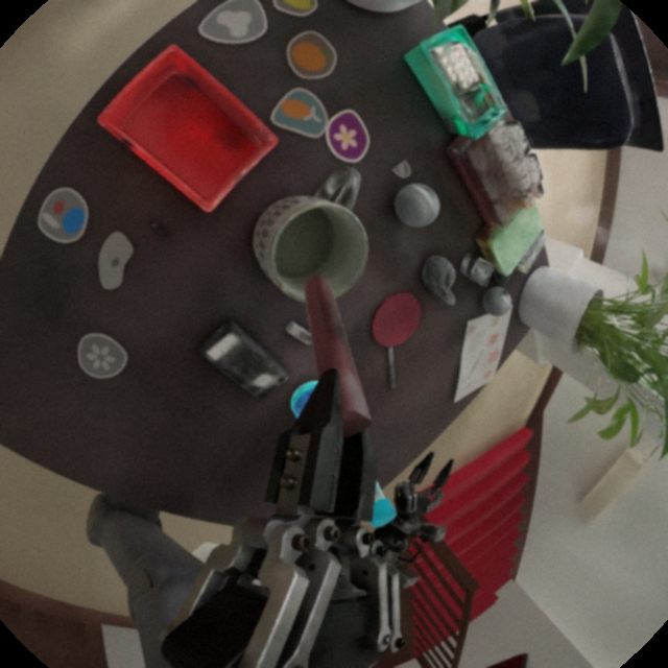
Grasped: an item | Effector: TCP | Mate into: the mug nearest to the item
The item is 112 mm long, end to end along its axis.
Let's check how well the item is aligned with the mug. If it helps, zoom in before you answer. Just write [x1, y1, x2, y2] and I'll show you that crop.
[180, 120, 430, 370]
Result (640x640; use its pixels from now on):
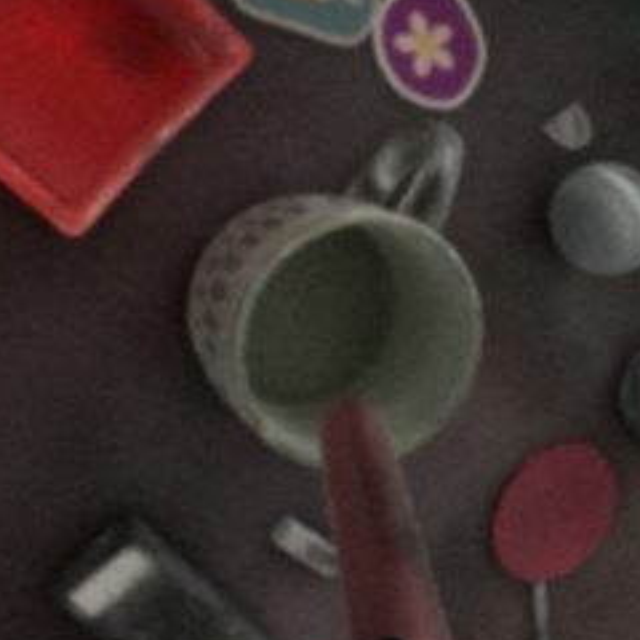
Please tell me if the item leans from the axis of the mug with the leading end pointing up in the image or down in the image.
up
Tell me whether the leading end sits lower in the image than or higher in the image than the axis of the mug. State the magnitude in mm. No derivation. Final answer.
lower, 2.9 mm
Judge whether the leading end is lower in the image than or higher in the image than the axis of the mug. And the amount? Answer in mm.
lower, 2.9 mm
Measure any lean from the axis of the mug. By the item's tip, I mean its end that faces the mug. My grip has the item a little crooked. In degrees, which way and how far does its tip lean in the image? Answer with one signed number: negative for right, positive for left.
-14°
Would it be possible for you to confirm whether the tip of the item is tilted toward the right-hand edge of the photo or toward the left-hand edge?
It is tilted toward the right-hand edge.
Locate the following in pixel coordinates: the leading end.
(351, 426)
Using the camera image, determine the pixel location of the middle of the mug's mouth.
(364, 346)
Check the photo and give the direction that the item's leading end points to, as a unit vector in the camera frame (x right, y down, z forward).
[-0.16, -0.61, 0.77]
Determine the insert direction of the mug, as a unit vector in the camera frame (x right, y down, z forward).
[-0.40, -0.46, 0.79]
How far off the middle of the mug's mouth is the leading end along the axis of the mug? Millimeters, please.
65.3 mm
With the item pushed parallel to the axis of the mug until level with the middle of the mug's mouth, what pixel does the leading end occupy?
(283, 365)
